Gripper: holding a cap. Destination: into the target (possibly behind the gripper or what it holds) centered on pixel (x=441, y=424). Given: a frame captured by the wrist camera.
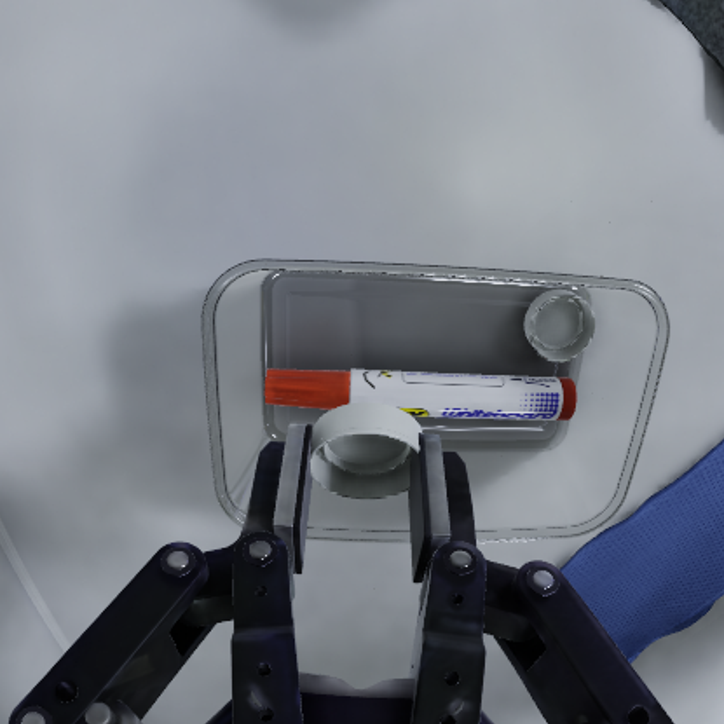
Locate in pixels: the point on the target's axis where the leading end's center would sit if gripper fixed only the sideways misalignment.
[455, 475]
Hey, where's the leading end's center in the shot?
[367, 438]
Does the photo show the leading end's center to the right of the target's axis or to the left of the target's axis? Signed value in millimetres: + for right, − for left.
-24.1
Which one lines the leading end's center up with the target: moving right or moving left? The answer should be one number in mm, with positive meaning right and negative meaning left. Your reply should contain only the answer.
24.1
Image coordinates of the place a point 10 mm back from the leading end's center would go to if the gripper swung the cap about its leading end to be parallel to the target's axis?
[367, 456]
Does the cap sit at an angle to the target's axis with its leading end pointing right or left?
right
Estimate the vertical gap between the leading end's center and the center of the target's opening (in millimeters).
31.7 mm
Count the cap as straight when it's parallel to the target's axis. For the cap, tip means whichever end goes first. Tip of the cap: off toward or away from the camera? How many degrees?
Toward, 21°
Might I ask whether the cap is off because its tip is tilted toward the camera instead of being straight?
Yes
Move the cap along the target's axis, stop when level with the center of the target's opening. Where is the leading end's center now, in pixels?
[366, 390]
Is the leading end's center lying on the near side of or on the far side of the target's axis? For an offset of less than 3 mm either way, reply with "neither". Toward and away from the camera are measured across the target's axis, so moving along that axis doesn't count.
near side
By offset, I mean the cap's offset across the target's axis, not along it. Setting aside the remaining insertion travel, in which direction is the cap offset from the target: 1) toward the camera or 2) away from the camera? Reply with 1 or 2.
1
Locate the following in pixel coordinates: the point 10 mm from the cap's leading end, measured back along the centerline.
[366, 466]
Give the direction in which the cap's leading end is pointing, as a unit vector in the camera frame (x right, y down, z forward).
[0.02, -0.65, 0.76]
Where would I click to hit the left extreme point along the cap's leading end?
[313, 442]
